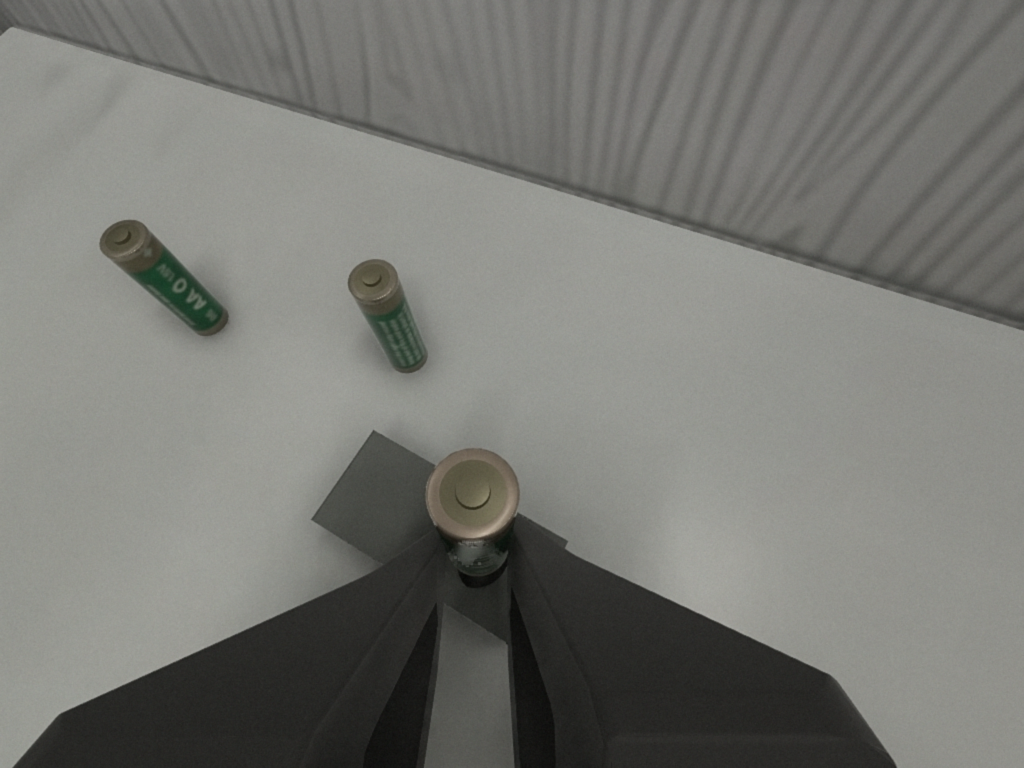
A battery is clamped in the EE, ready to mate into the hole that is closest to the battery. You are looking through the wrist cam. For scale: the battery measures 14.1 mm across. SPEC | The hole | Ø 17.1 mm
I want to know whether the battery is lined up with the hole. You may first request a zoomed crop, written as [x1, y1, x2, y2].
[400, 480, 540, 620]
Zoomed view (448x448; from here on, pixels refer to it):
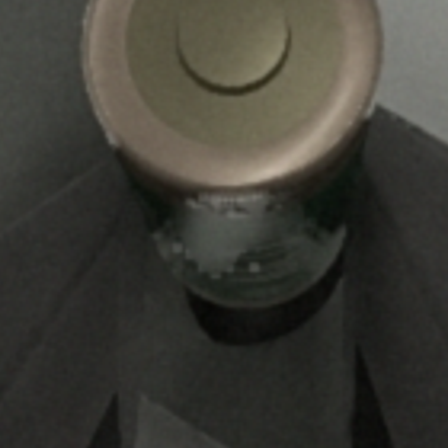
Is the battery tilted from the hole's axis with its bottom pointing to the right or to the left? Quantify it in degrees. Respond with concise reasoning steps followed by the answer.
Bottom at [250, 205]
50 mm back along its center line: [232, 32]
If it were straight, that would be at [147, 61]
The difference has a component of 83.9 px to the right
At about 21.75 px/mm, that's 83.9 / 21.75 = 3.9 mm
Its tail end leans asin(3.9 / 50) = 4° that way, so its bottom points to the left
Answer: Left, 4°
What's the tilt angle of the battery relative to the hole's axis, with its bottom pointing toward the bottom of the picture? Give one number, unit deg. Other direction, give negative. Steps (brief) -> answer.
Bottom at [250, 205]
50 mm back along its center line: [232, 32]
If it were straight, that would be at [147, 61]
The difference has a component of 29.2 px toward the top of the picture
At about 21.78 px/mm, that's 29.2 / 21.78 = 1.3 mm
Its tail end leans asin(1.3 / 50) = 1° that way, so its bottom points toward the bottom of the picture
Answer: 1
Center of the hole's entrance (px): [242, 228]
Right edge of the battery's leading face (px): [349, 206]
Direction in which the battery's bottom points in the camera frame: [-0.04, 0.42, 0.91]
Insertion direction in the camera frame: [0.04, 0.40, 0.92]
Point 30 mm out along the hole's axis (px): [194, 170]
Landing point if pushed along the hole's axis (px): [264, 226]
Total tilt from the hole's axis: 5°
